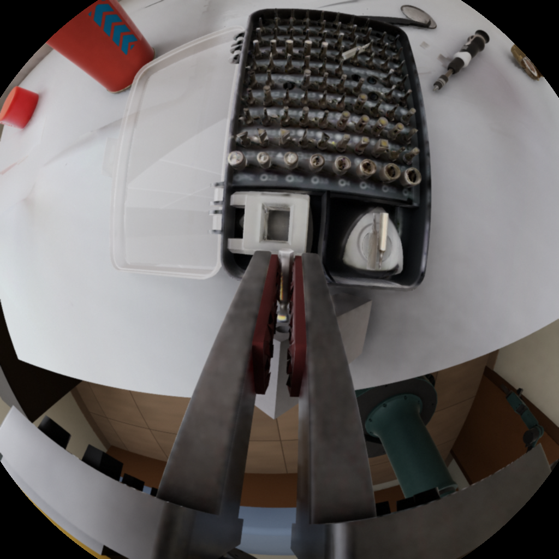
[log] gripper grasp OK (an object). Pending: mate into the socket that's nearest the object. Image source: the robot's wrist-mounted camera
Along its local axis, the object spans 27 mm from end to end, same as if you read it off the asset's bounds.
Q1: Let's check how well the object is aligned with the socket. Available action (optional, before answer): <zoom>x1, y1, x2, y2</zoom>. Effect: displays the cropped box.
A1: <zoom>230, 230, 360, 360</zoom>
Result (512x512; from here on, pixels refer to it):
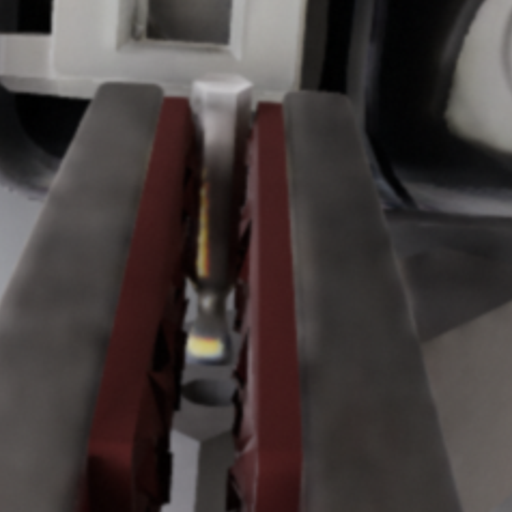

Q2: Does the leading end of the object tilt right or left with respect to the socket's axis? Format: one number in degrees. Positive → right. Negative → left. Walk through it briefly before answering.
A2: Leading end at (209, 362)
20 mm back along its center line: (219, 166)
If it were straight, that would be at (225, 146)
The difference has a component of 4.3 px left
At about 12.06 px/mm, that's 4.3 / 12.06 = 0.4 mm
Its rear end leans asin(0.4 / 20) = 1° that way, so its leading end points right
=> 1

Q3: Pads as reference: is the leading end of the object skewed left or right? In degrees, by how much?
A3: 0°

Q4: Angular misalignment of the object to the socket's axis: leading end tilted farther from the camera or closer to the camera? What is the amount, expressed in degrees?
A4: farther, 17°

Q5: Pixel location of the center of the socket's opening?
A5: (213, 392)

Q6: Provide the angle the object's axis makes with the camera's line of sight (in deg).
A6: 51°

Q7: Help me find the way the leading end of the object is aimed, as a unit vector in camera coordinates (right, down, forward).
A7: [-0.03, 0.88, 0.48]

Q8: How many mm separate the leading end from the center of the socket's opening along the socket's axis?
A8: 3.1 mm

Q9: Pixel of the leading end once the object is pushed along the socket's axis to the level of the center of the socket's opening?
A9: (206, 393)
